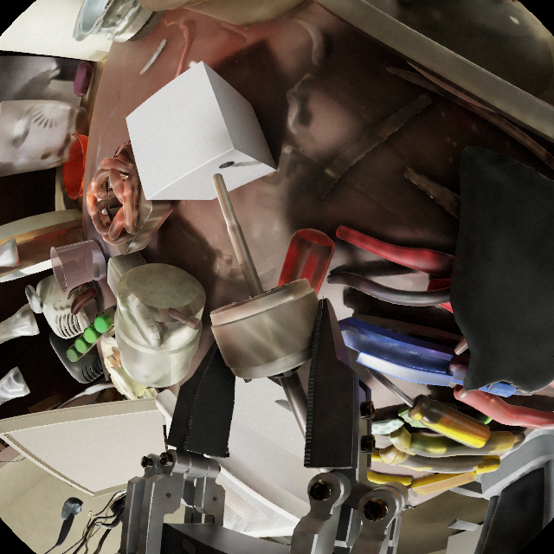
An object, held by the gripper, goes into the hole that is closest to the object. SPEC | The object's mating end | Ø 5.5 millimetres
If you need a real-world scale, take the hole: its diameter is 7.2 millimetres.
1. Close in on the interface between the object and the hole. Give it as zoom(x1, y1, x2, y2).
zoom(150, 140, 260, 250)
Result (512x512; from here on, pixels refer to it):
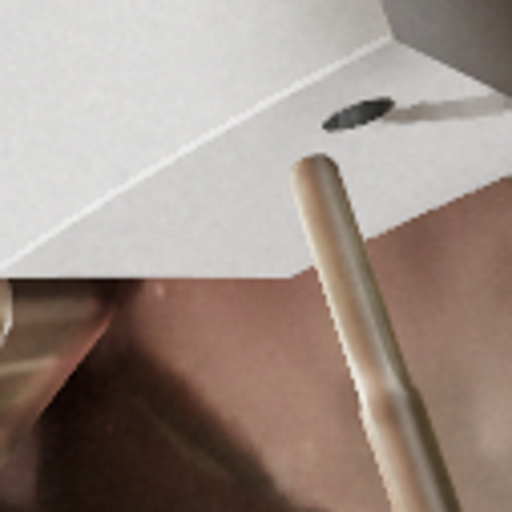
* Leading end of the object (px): (310, 164)
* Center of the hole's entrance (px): (358, 115)
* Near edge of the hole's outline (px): (355, 103)
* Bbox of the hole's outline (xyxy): [322, 97, 394, 131]
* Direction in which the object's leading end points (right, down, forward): [-0.34, -0.94, 0.02]
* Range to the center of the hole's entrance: 11.8 cm
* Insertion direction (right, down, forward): [-0.34, -0.93, -0.16]
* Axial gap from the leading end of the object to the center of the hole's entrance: 4.3 mm
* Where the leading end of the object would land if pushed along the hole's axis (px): (297, 124)
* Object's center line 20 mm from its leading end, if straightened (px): (380, 360)
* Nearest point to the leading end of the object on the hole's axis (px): (372, 153)
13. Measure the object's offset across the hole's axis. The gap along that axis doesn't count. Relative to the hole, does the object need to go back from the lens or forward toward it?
Back from the lens, 3.6 mm.
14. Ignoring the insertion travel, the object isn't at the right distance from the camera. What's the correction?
Move it farther from the camera.
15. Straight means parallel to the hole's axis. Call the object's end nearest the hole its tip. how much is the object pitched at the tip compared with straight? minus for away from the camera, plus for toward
-10°
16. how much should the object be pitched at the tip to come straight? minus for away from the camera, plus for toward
+10°
